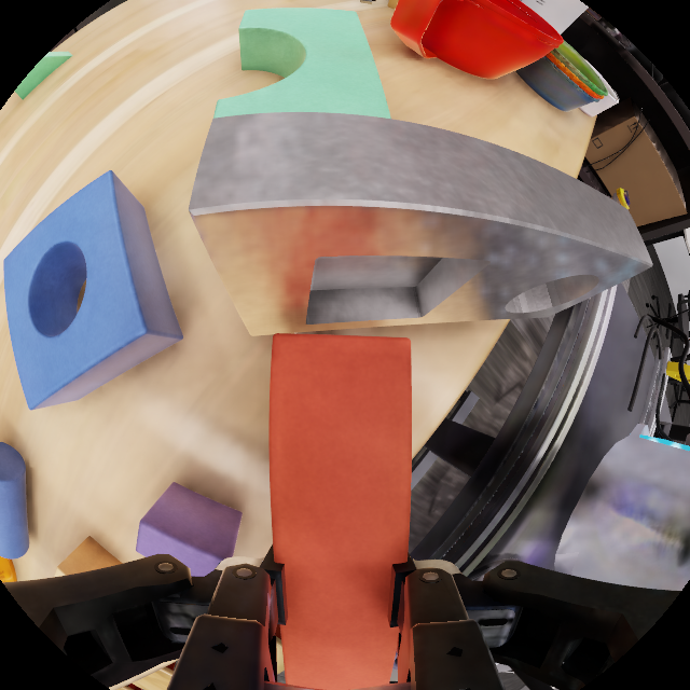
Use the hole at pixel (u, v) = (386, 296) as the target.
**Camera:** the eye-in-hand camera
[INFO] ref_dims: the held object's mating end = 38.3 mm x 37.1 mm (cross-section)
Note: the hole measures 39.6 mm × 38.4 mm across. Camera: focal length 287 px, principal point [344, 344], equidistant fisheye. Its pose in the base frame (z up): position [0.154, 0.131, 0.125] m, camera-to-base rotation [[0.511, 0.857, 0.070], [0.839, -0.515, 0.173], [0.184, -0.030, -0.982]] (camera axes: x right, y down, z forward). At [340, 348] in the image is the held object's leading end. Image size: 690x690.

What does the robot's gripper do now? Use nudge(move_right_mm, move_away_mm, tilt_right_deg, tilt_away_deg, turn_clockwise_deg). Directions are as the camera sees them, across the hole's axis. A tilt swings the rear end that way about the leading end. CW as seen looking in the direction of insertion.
nudge(14.6, -23.4, 8, 0, 8)
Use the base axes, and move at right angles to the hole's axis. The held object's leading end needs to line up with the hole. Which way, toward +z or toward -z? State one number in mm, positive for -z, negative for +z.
-25.8
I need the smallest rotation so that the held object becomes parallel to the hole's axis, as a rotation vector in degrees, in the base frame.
[-2, -1, 8]
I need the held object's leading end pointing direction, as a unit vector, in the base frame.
[-0.81, 0.56, -0.17]
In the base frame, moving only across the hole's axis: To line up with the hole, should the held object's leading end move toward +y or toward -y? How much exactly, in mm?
9.7 mm +y
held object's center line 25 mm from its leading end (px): [339, 426]
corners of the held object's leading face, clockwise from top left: [271, 331], [412, 335], [387, 359], [292, 356]
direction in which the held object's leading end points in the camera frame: [0.02, -0.98, 0.21]
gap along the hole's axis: 6.6 mm
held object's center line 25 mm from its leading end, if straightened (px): [350, 425]
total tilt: 8°
